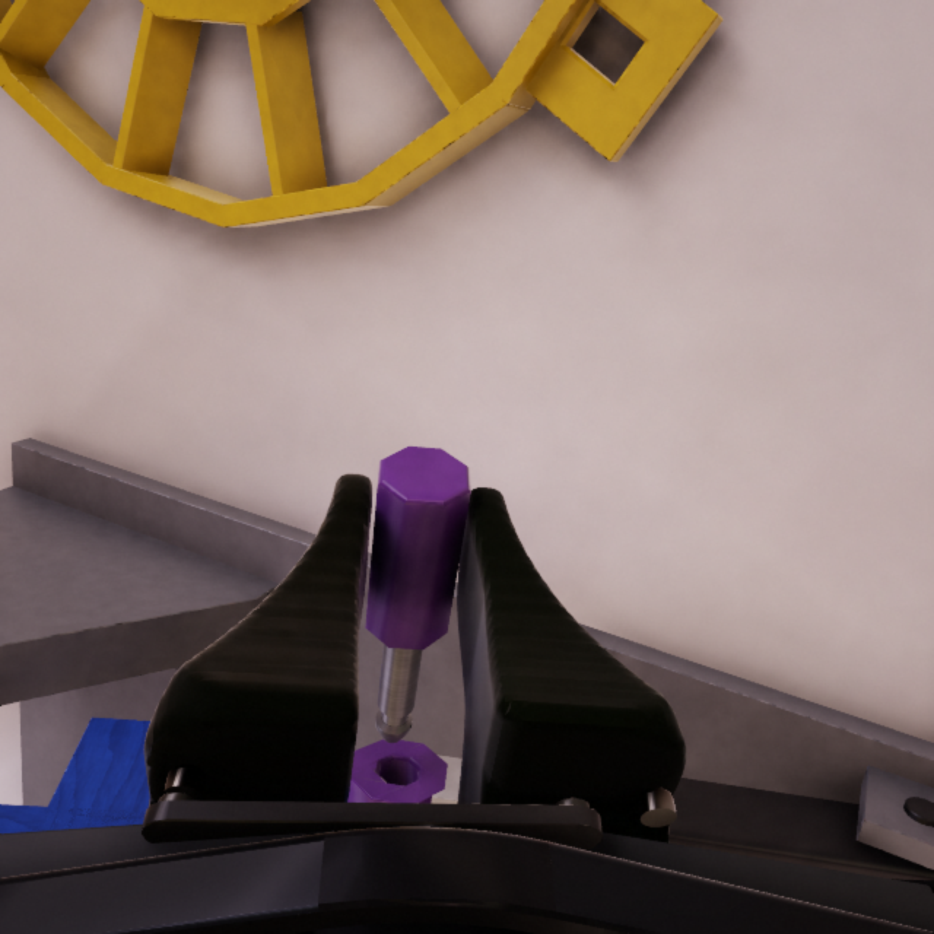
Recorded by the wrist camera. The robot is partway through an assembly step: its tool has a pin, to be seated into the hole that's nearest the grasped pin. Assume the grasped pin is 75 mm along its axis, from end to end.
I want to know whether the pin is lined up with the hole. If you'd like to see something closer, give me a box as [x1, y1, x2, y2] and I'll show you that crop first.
[260, 620, 500, 860]
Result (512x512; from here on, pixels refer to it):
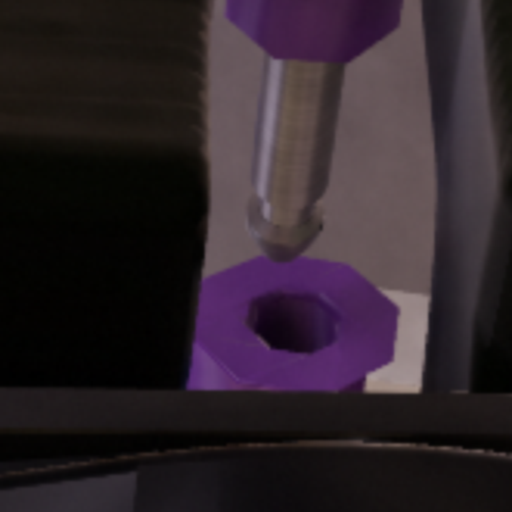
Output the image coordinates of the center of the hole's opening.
[296, 320]
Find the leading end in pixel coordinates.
[281, 247]
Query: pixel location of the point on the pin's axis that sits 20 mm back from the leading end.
[296, 123]
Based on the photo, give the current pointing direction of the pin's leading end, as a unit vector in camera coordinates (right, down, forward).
[-0.13, 0.78, 0.61]
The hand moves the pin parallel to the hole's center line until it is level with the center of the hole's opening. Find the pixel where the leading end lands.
[273, 314]
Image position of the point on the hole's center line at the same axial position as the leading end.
[304, 253]
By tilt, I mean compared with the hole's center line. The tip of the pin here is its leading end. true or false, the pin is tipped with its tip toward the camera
false
